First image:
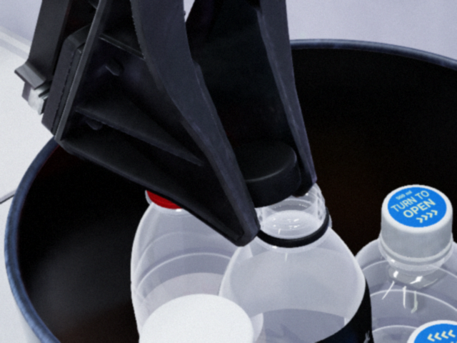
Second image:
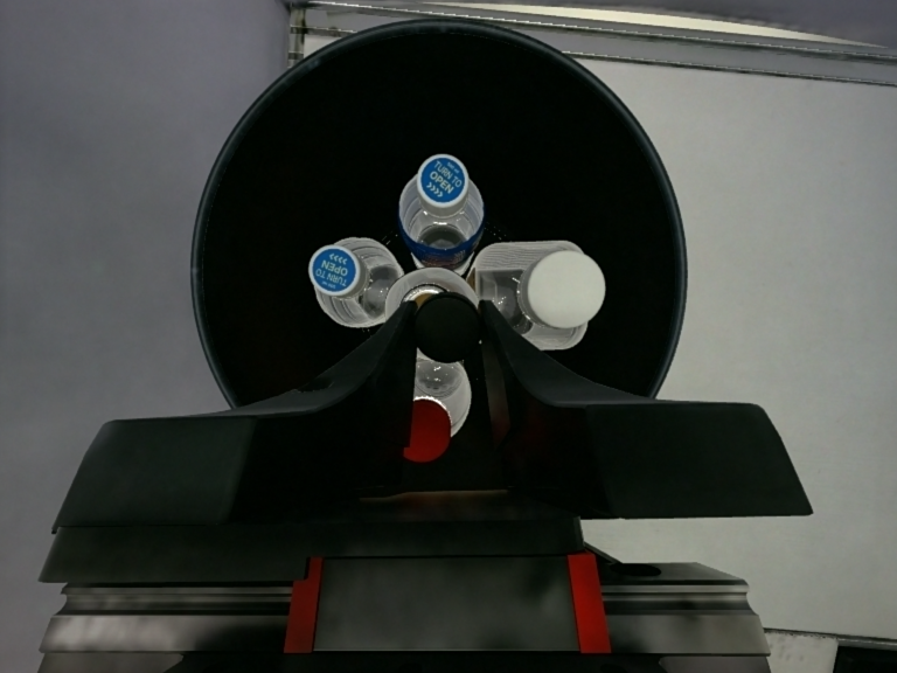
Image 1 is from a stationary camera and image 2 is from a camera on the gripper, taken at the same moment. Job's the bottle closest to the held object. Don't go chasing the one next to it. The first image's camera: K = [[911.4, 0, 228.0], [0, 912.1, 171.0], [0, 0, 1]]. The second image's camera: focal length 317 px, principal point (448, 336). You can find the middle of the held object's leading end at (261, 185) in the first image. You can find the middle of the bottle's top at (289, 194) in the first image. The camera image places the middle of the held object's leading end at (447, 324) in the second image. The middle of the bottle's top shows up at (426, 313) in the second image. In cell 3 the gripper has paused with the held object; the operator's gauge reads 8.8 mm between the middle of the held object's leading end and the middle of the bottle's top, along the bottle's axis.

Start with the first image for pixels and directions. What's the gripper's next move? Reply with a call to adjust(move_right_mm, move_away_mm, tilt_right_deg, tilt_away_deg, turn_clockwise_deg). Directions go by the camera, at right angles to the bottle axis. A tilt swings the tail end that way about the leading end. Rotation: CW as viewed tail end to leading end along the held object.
adjust(10.2, 4.9, 8, -8, 0)
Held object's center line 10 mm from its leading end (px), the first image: (256, 163)
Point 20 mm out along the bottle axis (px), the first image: (287, 152)
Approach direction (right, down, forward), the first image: [0.07, 0.78, 0.62]
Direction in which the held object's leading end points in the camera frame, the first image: [0.21, 0.85, 0.49]
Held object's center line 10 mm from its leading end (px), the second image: (446, 329)
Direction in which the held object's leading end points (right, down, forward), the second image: [0.02, -0.26, 0.96]
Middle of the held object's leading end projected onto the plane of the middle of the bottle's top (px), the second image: (447, 323)
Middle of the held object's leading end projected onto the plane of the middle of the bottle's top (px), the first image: (262, 203)

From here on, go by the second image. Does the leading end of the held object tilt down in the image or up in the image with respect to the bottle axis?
Up

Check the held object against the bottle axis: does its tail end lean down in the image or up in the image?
Down
